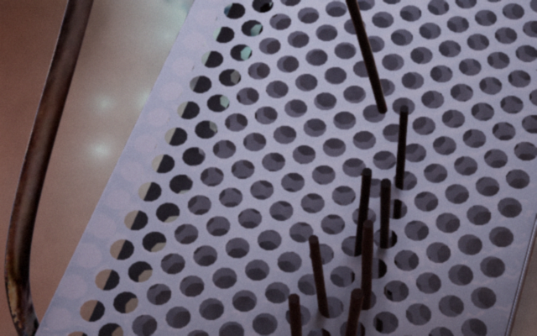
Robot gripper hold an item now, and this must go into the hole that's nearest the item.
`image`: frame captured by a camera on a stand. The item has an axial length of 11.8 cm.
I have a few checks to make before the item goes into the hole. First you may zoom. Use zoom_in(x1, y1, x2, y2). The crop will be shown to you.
zoom_in(260, 10, 480, 230)
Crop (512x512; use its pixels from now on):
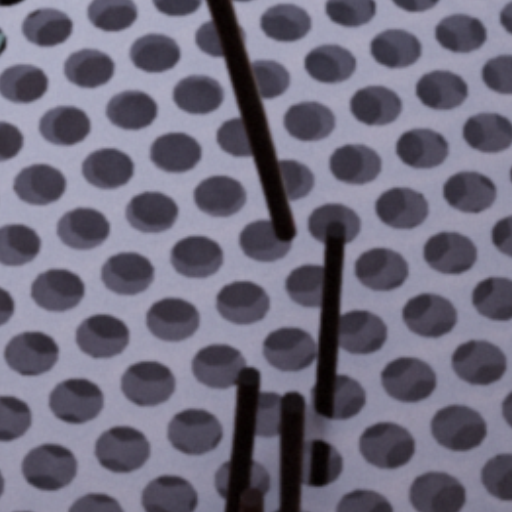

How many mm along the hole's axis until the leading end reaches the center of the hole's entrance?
43.6 mm

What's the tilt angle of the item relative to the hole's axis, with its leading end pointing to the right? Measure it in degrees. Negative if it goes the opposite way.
11

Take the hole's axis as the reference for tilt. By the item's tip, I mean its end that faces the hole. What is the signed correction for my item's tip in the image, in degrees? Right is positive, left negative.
-11°

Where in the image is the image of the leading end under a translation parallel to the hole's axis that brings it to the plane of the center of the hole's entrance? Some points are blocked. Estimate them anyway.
(276, 412)

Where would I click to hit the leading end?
(286, 232)

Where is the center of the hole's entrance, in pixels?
(266, 414)

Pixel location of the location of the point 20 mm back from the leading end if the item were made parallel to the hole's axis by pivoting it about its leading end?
(291, 140)

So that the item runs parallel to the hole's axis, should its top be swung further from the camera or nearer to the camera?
Further

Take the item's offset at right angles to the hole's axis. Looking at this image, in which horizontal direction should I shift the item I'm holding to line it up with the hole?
To the left.

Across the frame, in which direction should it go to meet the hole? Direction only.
left

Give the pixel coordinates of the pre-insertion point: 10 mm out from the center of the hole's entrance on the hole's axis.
(268, 375)

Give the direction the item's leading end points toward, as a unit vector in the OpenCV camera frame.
[0.24, 0.48, 0.84]

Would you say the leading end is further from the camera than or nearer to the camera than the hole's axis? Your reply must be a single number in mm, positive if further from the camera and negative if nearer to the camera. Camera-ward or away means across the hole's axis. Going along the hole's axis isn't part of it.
0.5
